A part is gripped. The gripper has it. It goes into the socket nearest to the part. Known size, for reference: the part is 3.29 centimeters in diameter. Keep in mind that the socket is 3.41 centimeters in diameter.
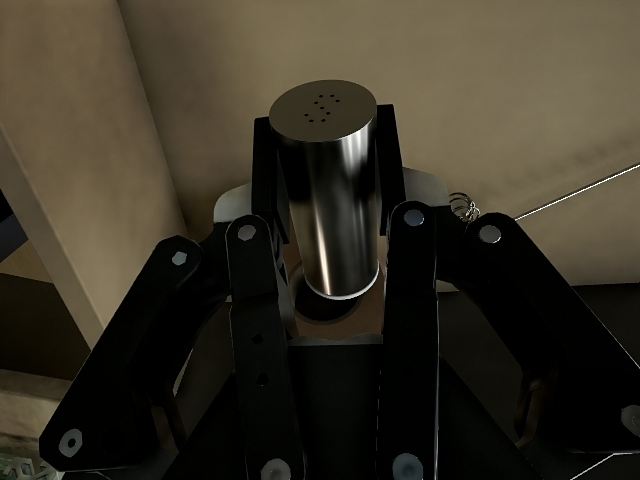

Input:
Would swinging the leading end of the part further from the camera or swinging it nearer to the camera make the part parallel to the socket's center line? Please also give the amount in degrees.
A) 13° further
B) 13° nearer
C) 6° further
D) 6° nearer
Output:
C
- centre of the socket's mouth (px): x=324, y=286
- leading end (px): x=340, y=268
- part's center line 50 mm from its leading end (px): x=330, y=183
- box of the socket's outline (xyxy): [288, 256, 360, 320]
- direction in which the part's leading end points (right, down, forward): [0.11, 0.64, 0.76]
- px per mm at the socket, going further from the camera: 1.9
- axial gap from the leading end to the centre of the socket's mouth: 16.2 mm
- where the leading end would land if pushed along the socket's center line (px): x=343, y=284
